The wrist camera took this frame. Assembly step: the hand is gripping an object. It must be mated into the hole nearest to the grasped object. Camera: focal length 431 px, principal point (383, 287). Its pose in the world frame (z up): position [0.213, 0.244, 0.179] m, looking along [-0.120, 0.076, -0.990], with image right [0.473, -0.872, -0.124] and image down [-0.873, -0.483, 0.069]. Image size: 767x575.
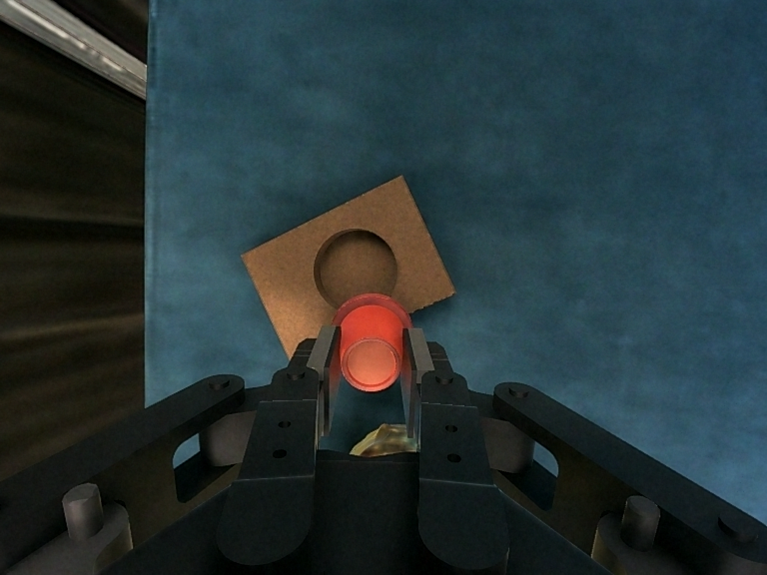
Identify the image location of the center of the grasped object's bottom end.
(371, 332)

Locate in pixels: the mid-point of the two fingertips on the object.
(371, 359)

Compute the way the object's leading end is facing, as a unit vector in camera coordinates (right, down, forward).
[-0.02, -0.25, 0.97]

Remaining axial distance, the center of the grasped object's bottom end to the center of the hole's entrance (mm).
Can't tell exactly when looking along the axis: roughly 0 to 19 mm. A side view would settle it.

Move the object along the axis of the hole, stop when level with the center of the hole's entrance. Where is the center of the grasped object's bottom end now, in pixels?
(374, 329)

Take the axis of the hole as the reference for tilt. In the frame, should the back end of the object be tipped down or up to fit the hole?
up

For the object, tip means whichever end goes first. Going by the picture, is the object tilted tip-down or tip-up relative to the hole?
tip-up

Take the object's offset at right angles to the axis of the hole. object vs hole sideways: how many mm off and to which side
8 mm, right

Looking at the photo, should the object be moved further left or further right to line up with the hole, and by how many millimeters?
Further left, 8 mm

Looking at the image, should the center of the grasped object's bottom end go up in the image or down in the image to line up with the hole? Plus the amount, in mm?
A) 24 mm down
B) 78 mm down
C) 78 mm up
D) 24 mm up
D

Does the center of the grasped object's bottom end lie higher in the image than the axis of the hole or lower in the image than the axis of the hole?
Lower

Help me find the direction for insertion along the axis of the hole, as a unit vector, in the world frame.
[0.00, 0.00, -1.00]

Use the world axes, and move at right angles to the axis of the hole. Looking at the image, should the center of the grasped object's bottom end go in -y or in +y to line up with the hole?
+y

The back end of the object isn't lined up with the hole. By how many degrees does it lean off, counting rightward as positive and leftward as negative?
+8°

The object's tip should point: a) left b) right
b

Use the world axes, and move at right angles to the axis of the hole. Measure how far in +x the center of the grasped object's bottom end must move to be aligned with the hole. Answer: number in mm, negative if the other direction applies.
+18

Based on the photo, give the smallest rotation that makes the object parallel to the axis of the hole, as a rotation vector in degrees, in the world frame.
[-12, 6, 0]
